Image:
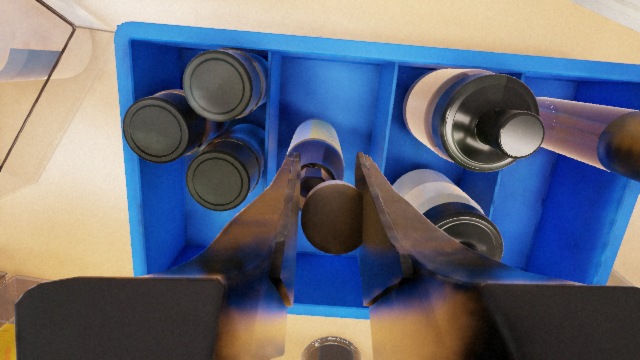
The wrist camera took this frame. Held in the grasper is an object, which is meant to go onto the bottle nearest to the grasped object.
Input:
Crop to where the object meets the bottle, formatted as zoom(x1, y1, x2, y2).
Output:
zoom(260, 120, 410, 270)
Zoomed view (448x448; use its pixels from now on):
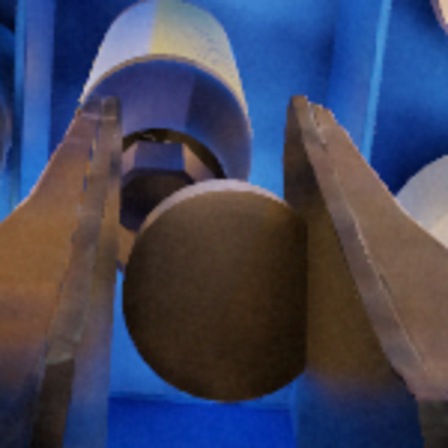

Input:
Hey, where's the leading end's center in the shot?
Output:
(223, 274)

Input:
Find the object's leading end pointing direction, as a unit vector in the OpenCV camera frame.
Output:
[0.00, -0.07, 1.00]

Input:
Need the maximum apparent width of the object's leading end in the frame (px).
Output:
191 px

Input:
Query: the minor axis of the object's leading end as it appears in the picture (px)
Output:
188 px

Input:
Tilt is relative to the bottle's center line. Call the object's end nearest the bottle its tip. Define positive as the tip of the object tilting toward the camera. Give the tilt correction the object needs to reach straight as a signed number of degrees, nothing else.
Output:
13

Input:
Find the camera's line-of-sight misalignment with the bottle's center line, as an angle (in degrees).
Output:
20°

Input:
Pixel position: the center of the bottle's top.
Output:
(156, 226)

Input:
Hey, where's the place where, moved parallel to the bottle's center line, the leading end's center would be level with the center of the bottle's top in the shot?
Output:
(217, 218)

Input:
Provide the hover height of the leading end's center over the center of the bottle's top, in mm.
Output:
24 mm

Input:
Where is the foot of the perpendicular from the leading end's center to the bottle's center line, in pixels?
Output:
(152, 283)

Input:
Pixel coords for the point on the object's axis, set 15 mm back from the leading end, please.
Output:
(228, 292)
